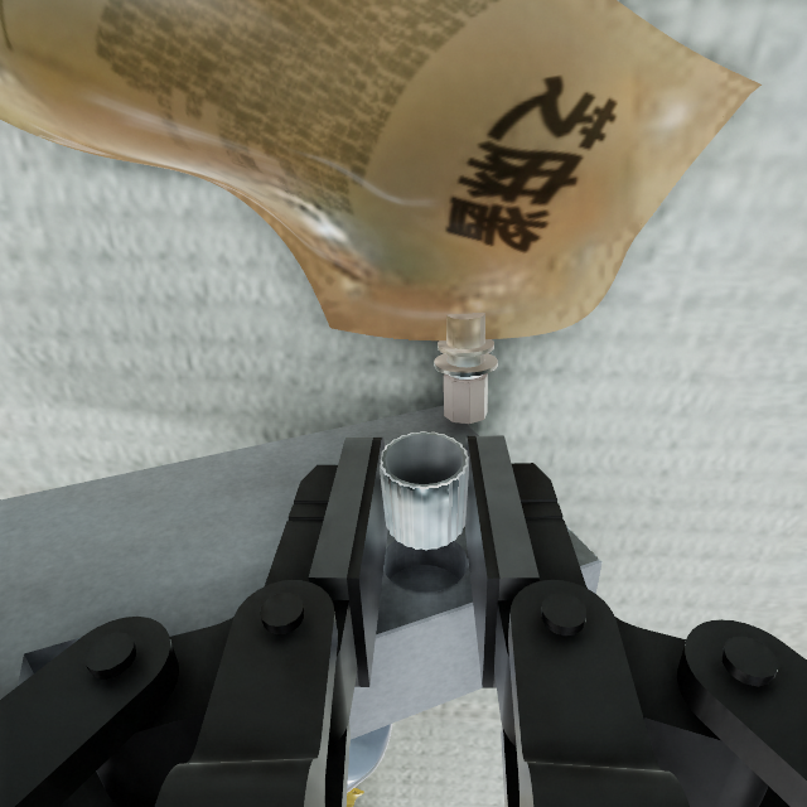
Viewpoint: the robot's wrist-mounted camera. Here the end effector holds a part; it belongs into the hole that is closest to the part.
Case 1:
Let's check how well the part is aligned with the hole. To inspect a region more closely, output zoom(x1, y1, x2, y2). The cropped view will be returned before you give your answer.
zoom(260, 440, 510, 690)
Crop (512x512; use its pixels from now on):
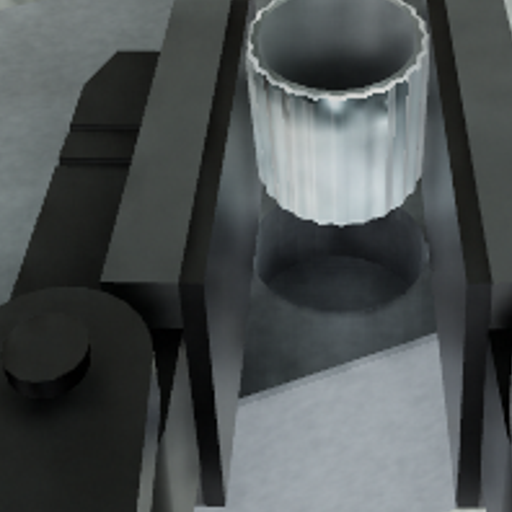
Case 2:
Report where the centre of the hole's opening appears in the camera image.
x=338, y=246
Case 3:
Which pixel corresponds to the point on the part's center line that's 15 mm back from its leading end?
x=336, y=43
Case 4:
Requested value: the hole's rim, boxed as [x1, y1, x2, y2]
[250, 187, 426, 314]
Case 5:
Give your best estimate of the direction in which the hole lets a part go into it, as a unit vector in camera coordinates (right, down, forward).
[0.02, 0.88, 0.48]
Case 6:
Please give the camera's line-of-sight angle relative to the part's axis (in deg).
44.0°
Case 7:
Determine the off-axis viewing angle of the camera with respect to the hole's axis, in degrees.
46.1°
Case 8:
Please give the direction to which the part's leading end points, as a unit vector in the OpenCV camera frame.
[0.04, 0.82, 0.57]
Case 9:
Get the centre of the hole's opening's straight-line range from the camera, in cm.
12.0 cm
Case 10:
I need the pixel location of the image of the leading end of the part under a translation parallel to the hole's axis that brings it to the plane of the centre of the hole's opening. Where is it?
x=339, y=246
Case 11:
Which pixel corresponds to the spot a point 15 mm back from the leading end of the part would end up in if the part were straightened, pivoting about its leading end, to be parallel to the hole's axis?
x=340, y=33
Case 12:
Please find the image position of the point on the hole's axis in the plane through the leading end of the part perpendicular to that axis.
x=338, y=168
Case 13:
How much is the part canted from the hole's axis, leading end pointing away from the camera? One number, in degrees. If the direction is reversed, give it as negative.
5.7
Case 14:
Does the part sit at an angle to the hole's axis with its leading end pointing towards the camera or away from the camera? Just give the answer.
Away
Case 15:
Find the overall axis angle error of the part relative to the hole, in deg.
5.8°
